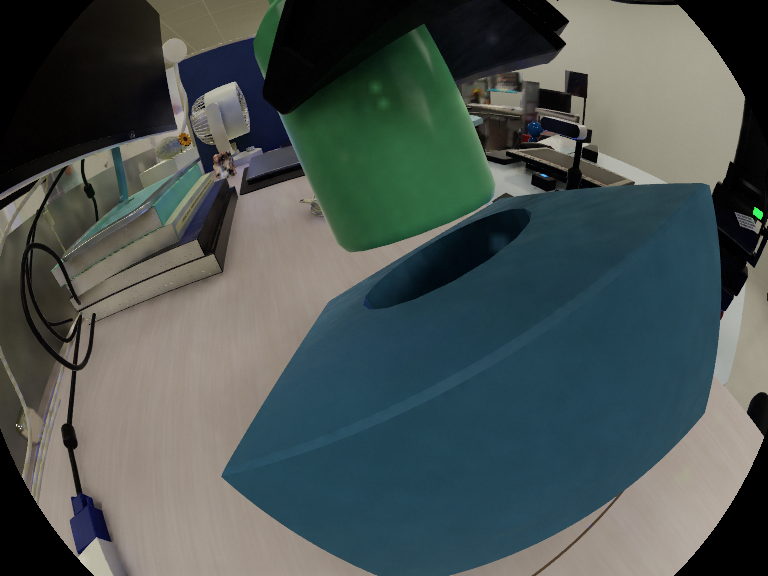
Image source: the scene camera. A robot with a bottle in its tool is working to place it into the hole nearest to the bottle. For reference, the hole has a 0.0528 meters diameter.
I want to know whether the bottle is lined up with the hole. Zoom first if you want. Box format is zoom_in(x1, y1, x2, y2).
zoom_in(260, 40, 630, 410)
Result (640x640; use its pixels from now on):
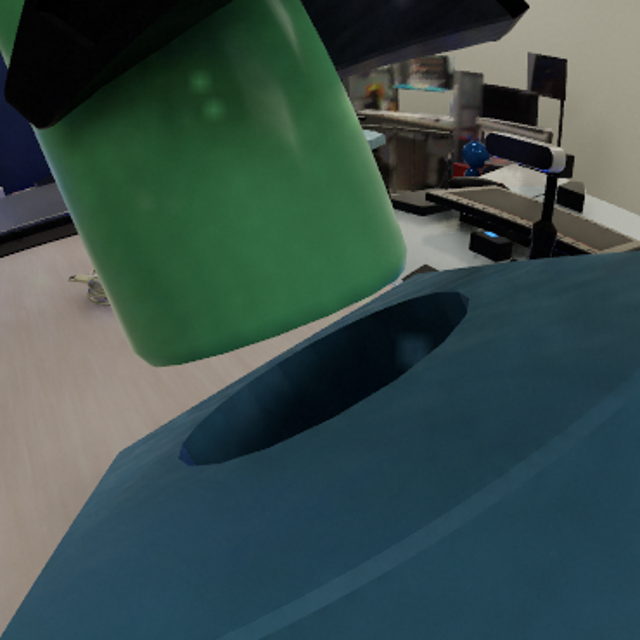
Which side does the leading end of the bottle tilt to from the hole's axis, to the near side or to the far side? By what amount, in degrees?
Far side, 6°
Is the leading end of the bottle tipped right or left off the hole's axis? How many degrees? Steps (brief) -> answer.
Leading end at (272, 307)
30 mm back along its center line: (202, 140)
If it were straight, that would be at (176, 158)
The difference has a component of 31.0 px right
At about 6.12 px/mm, that's 31.0 / 6.12 = 5.1 mm
Its rear end leans asin(5.1 / 30) = 10° that way, so its leading end points left
Answer: Left, 10°
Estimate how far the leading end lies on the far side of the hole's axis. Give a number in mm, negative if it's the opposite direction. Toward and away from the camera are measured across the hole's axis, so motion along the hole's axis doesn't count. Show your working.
Leading end at (272, 307), hole at (318, 368)
Gap along the axis ≈ 12.1 mm
Pushed straight in, it lands at (309, 369)
Its miss has a component of 3.4 px to the far side
Scale that way ≈ 1.23 px/mm
Offset = 3.4 / 1.23 = 2.8 mm
Answer: 2.8
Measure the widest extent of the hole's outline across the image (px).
330 px
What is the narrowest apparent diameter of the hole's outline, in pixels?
75 px
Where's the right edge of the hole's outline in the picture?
(455, 291)
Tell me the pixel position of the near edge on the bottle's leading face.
(283, 335)
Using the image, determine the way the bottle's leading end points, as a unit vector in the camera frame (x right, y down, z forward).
[0.38, 0.86, 0.33]
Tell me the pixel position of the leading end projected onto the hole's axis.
(280, 304)
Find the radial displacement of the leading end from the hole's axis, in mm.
3.1 mm
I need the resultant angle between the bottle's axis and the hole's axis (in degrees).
11°
